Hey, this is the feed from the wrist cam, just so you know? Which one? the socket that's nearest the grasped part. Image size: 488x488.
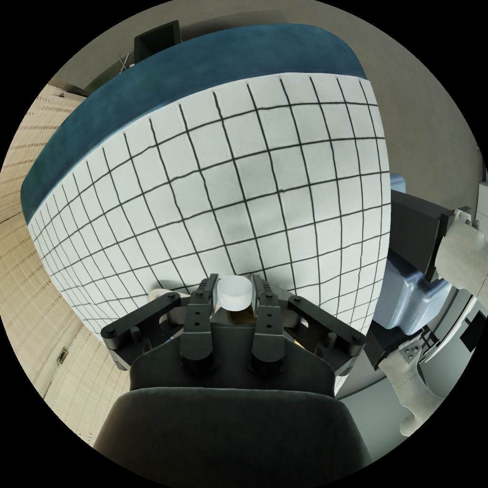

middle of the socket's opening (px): (246,316)
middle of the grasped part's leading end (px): (234,299)
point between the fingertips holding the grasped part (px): (234,287)
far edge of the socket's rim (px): (250,305)
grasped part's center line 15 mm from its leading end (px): (234,286)
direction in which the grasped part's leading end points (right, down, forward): [-0.05, 0.91, 0.42]
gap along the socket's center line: 0.015 m
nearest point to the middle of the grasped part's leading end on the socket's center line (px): (251,305)
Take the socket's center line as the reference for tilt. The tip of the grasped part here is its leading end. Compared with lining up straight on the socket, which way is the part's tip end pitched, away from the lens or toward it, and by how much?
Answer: Away from the lens, 5°
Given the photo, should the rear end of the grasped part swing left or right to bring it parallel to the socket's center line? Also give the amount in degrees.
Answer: right, 14 degrees
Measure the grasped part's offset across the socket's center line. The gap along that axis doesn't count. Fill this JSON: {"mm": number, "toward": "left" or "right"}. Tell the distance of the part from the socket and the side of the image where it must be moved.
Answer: {"mm": 17, "toward": "right"}
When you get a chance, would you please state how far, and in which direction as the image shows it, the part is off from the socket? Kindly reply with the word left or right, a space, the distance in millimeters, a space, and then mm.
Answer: left 17 mm
